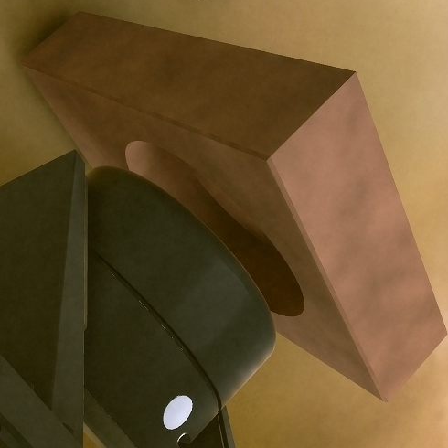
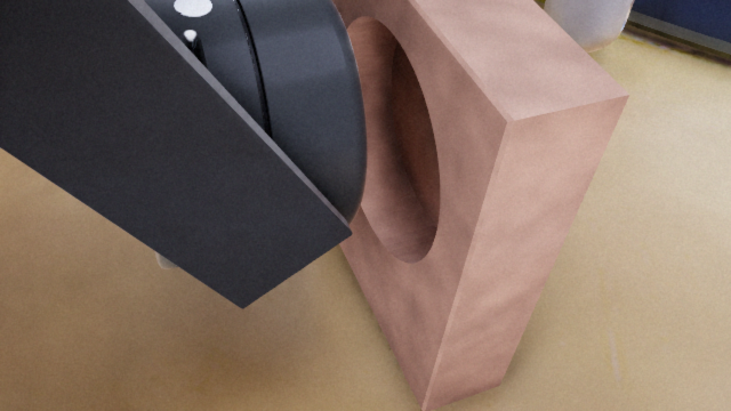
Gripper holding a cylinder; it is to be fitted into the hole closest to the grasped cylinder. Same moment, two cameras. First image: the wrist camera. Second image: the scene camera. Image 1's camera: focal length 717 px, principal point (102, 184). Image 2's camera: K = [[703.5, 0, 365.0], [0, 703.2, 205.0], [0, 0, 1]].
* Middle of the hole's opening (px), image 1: (209, 230)
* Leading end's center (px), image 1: (183, 254)
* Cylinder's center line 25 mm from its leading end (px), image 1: (103, 333)
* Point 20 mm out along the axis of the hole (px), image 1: (150, 289)
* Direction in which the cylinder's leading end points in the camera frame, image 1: [0.71, -0.65, 0.26]
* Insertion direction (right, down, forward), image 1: [0.71, -0.67, 0.21]
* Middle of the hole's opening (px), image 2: (381, 143)
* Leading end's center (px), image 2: (326, 107)
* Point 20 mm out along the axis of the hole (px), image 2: (297, 161)
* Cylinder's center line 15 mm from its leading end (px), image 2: (260, 117)
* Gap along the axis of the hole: 0.0108 m
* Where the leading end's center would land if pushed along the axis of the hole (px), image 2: (371, 99)
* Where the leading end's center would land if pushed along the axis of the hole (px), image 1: (217, 221)

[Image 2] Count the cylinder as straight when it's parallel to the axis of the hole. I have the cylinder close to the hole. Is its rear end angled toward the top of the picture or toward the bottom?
Top

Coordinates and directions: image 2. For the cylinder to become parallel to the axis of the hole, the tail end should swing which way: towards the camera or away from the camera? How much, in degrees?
Towards, 0.4°

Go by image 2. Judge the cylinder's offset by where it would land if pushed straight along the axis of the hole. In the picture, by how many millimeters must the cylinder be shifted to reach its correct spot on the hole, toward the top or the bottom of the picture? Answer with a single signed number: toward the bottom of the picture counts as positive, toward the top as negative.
+10.2 mm

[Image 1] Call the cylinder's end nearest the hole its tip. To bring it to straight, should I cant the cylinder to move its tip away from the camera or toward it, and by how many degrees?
Tip toward the camera, 3.2°

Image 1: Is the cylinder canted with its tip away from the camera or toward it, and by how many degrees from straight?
Tip away from the camera, 3.2°
